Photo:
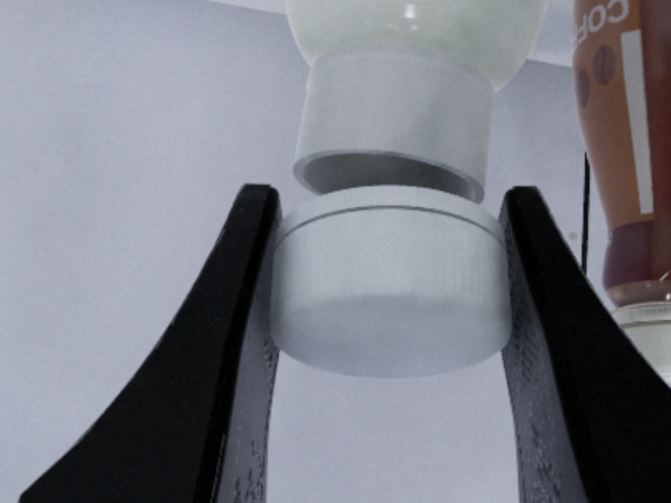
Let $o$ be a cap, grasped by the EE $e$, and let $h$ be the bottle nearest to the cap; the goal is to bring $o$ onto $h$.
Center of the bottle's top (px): (388, 186)
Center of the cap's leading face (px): (390, 249)
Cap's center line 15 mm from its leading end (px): (390, 329)
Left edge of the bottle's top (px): (291, 172)
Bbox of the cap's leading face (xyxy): [275, 185, 505, 297]
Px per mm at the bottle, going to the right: 5.8
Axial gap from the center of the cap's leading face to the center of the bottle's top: 10.6 mm
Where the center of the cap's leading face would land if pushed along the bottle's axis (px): (397, 191)
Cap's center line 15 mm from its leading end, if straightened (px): (379, 335)
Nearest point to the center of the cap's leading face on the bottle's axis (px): (380, 245)

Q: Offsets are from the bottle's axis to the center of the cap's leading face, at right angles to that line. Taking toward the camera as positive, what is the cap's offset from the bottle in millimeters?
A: -1.6 mm

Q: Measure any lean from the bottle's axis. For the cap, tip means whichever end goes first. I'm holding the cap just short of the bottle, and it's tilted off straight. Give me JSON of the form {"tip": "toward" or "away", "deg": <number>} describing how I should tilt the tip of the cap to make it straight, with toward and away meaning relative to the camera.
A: {"tip": "toward", "deg": 15}

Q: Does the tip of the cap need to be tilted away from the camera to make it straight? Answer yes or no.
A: no

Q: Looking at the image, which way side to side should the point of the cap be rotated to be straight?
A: Right
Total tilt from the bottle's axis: 16°
